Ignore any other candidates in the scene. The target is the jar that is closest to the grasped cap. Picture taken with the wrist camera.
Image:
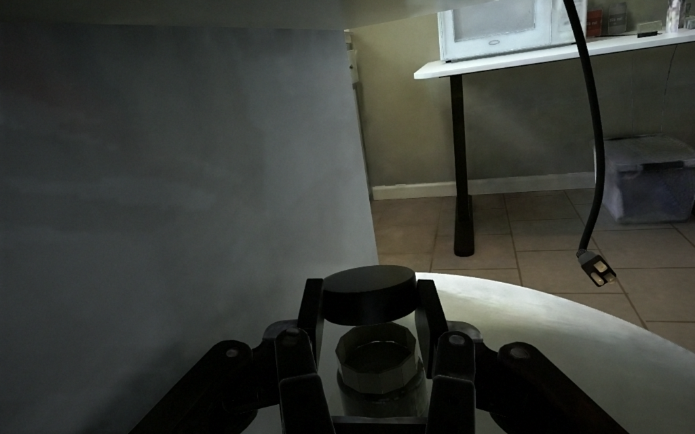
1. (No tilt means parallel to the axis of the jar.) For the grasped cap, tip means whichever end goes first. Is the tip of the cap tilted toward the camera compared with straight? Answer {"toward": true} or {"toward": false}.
{"toward": true}
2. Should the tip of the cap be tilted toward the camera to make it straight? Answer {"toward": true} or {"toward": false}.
{"toward": false}
